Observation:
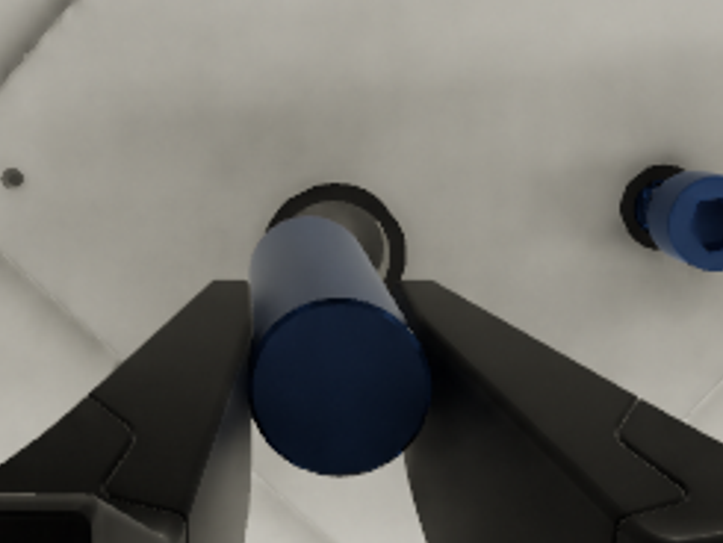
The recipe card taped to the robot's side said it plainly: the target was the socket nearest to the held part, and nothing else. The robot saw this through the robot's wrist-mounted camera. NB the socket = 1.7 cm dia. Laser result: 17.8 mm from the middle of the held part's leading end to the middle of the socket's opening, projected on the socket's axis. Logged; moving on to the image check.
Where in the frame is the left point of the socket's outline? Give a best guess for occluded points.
(276, 256)
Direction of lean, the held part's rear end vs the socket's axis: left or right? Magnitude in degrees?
0°
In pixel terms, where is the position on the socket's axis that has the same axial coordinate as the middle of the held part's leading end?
(343, 278)
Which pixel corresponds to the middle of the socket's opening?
(333, 256)
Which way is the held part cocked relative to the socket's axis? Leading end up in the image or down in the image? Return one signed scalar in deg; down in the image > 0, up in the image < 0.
-1
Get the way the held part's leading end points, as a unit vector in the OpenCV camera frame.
[0.06, -0.09, 0.99]
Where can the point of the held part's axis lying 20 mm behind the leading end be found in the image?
(317, 307)
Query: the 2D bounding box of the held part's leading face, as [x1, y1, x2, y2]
[249, 215, 367, 332]
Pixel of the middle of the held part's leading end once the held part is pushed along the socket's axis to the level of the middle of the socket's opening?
(302, 252)
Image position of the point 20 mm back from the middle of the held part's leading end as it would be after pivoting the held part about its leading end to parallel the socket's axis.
(317, 305)
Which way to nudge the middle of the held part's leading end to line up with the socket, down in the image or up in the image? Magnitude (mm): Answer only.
0.6 mm down
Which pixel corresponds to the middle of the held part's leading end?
(308, 274)
